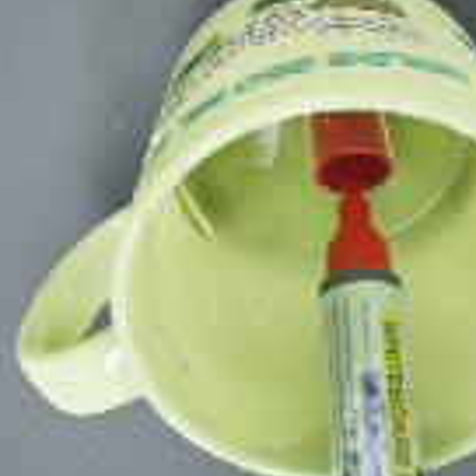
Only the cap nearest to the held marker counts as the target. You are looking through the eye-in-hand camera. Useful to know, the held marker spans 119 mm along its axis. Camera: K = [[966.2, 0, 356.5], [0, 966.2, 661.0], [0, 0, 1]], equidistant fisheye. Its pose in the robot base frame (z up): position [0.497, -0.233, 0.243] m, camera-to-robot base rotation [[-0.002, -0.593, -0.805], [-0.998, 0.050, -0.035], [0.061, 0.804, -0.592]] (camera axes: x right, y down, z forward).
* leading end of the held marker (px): (351, 182)
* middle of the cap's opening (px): (353, 172)
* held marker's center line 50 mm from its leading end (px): (369, 385)
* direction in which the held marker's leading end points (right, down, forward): [-0.07, -0.99, 0.10]
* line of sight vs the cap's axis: 56°
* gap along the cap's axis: 2 mm
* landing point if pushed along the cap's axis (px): (350, 176)

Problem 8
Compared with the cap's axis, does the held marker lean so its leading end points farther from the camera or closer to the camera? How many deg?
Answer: farther, 1°

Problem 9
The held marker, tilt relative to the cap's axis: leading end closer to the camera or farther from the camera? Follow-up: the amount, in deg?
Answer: farther, 1°

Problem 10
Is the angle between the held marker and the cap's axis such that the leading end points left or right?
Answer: right

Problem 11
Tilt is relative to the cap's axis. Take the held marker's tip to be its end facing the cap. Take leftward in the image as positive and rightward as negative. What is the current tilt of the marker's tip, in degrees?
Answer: -3°

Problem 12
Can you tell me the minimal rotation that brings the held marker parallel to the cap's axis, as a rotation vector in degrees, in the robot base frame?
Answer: [3, 0, 2]

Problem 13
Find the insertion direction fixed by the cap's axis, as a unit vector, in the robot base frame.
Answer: [0.51, 0.08, -0.86]

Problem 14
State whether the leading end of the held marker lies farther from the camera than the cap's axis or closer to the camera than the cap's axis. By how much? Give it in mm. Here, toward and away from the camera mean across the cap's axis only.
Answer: farther, 1 mm
